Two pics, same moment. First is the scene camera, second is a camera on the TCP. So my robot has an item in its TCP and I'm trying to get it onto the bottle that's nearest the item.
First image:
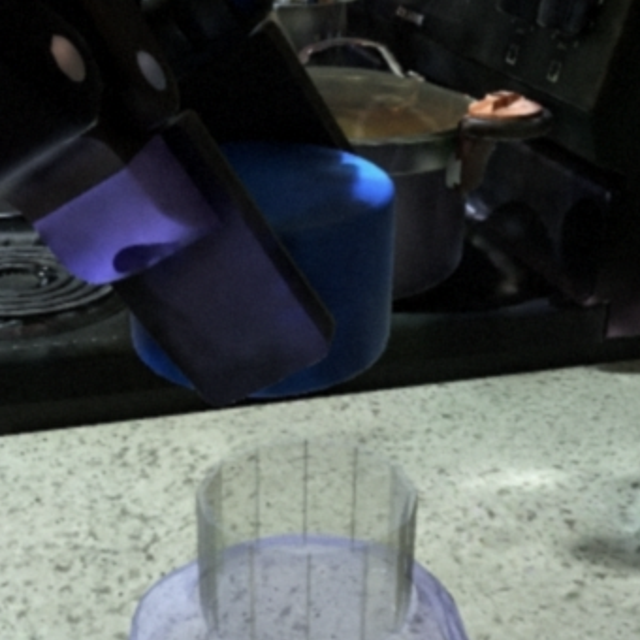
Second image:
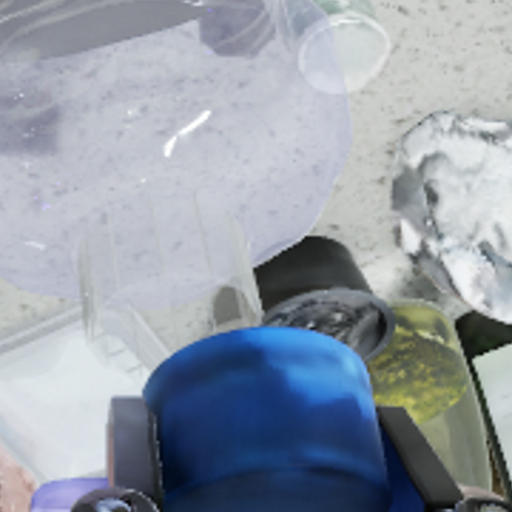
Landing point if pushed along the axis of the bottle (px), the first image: [262, 453]
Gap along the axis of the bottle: 22 mm
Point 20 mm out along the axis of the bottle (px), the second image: [188, 414]
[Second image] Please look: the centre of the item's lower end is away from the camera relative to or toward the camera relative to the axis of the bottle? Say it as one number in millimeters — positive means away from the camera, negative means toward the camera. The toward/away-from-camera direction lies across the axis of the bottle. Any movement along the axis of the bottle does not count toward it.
-7
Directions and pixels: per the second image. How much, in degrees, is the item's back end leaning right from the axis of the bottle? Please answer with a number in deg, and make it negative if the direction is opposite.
-4
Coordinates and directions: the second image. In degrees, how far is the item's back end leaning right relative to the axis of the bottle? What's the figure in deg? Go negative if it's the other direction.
-4
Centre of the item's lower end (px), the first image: [261, 336]
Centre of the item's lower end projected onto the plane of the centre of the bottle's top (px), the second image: [233, 296]
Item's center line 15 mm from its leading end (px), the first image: [260, 252]
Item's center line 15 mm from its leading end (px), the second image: [263, 465]
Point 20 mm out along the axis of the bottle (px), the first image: [309, 381]
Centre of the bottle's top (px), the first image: [307, 491]
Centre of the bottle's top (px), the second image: [173, 330]
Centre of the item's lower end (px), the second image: [254, 391]
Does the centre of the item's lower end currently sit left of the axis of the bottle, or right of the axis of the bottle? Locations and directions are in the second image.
Right
